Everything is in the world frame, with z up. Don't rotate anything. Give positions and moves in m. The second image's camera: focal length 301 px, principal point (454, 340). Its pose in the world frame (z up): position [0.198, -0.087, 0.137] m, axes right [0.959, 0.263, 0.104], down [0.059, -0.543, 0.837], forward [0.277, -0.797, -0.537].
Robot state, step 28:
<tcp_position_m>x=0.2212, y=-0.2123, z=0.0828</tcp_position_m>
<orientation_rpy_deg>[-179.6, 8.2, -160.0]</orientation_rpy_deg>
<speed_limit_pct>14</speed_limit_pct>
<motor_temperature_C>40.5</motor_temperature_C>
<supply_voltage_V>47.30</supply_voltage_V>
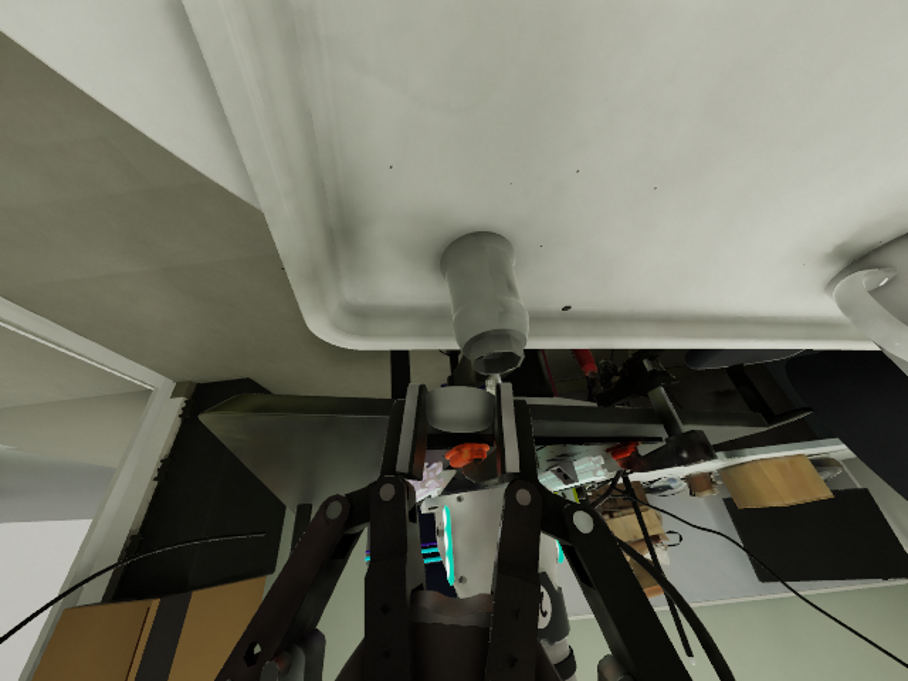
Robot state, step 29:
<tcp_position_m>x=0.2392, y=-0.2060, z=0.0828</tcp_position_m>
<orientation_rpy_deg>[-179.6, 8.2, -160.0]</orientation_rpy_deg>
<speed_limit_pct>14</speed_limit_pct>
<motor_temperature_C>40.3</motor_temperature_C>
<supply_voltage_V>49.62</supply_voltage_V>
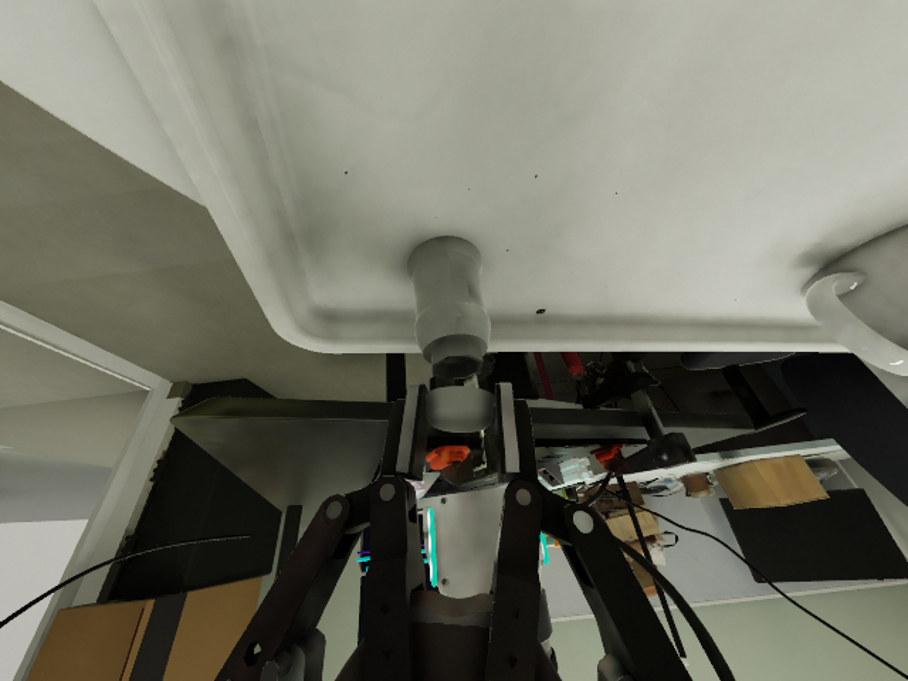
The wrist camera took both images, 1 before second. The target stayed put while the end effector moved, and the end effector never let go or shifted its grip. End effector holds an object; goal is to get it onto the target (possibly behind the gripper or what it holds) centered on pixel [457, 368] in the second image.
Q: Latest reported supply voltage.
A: 49.62 V
